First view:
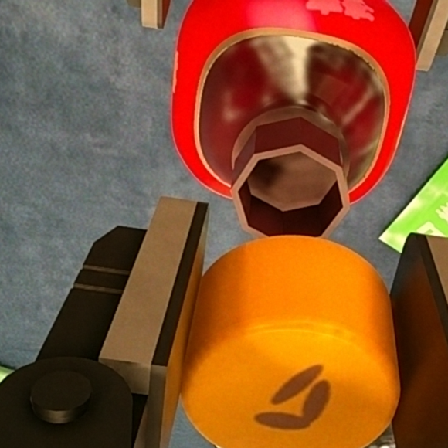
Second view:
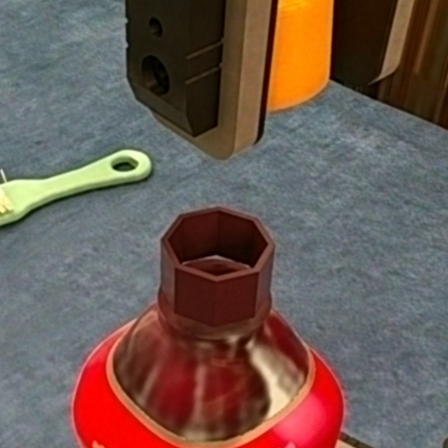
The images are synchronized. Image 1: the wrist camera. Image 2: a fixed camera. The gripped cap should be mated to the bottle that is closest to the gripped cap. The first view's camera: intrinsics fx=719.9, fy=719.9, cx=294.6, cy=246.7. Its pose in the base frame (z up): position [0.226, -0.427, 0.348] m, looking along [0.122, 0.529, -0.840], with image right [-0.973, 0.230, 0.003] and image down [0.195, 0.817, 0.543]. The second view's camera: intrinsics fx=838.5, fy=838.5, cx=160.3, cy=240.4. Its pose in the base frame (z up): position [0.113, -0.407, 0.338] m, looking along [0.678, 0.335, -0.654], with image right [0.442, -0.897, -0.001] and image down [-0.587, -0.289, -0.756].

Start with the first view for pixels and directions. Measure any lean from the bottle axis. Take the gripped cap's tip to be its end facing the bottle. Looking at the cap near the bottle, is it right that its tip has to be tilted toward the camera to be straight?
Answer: No

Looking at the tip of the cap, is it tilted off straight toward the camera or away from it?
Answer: Toward

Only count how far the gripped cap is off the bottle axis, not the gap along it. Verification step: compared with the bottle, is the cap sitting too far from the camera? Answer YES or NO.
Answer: NO

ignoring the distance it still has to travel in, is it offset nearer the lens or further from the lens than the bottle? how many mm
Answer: nearer the lens, 4.0 mm
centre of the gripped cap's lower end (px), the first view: [291, 312]
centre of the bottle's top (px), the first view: [290, 199]
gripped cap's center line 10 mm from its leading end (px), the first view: [290, 360]
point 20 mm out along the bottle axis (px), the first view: [290, 252]
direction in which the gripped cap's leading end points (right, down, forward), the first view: [0.01, -0.61, 0.79]
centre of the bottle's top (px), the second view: [217, 241]
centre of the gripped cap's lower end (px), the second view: [244, 74]
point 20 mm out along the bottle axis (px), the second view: [222, 167]
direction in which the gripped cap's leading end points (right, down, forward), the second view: [0.06, 0.80, 0.60]
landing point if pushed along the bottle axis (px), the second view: [232, 249]
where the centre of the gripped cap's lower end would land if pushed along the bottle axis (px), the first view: [291, 182]

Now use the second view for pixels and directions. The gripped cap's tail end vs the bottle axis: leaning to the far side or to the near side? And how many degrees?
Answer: far side, 3°

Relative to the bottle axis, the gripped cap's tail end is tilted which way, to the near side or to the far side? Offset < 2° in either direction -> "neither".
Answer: far side
